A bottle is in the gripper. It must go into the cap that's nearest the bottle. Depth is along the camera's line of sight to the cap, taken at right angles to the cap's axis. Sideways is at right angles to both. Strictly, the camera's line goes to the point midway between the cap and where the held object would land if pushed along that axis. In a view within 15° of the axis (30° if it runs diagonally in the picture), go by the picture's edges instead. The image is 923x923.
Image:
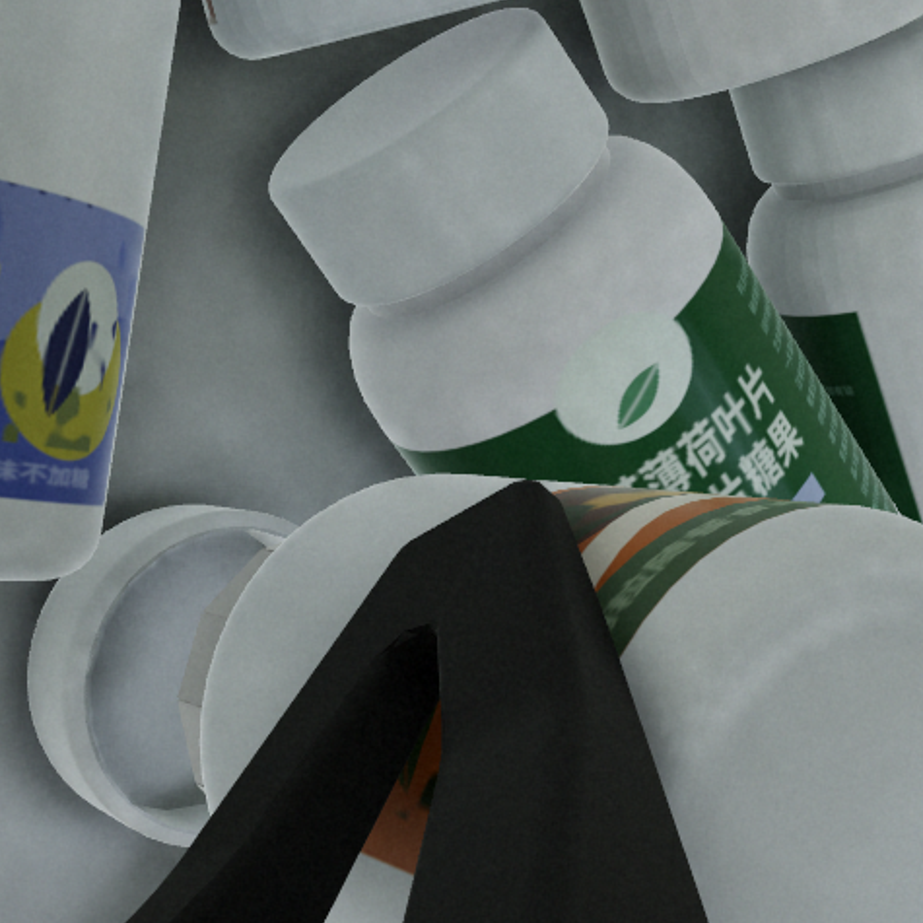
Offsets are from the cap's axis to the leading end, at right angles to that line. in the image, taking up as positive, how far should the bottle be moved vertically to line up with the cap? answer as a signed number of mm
-2.5 mm
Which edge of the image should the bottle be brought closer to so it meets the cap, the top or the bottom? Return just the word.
bottom
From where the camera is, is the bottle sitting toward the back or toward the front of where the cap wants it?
front
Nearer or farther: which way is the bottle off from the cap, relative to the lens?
Nearer
